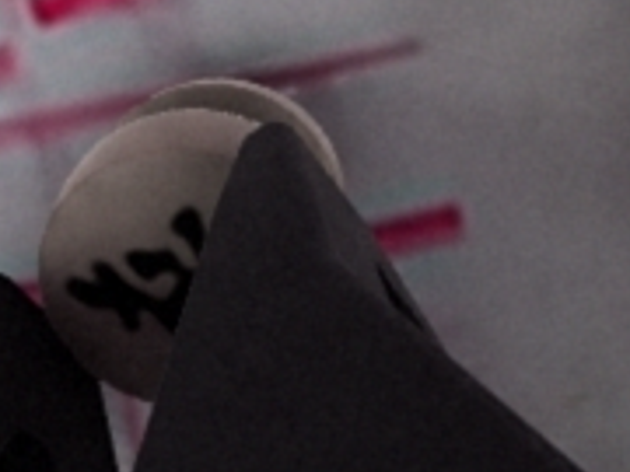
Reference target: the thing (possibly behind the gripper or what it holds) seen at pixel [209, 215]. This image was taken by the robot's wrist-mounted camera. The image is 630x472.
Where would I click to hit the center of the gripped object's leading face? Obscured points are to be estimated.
[197, 236]

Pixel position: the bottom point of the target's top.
[207, 342]

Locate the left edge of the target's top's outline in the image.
[80, 210]

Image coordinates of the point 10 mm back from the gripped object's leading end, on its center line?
[185, 288]

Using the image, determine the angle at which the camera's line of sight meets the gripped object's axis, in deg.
28 deg

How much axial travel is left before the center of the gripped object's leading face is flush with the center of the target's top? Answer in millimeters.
Hard to tell when looking along the axis: roughly 1 to 13 mm. A look from the side would settle it.

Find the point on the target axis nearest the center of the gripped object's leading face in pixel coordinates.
[199, 224]

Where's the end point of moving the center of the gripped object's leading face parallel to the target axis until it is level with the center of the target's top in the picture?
[206, 226]

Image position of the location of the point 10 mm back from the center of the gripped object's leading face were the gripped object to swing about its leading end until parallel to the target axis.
[177, 257]

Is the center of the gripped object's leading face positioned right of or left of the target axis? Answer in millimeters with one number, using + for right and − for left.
0

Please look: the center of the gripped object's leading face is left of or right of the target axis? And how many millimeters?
0 mm

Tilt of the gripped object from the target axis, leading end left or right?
Left

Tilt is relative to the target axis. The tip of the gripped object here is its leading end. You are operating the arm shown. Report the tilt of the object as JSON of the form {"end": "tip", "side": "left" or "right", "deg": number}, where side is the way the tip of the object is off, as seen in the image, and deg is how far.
{"end": "tip", "side": "left", "deg": 3}

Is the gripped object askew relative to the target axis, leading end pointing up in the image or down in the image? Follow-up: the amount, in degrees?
Up, 17 deg

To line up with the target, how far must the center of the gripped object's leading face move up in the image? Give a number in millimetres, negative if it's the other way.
1

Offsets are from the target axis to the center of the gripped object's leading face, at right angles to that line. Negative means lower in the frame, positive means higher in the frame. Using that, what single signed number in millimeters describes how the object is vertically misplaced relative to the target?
-1 mm
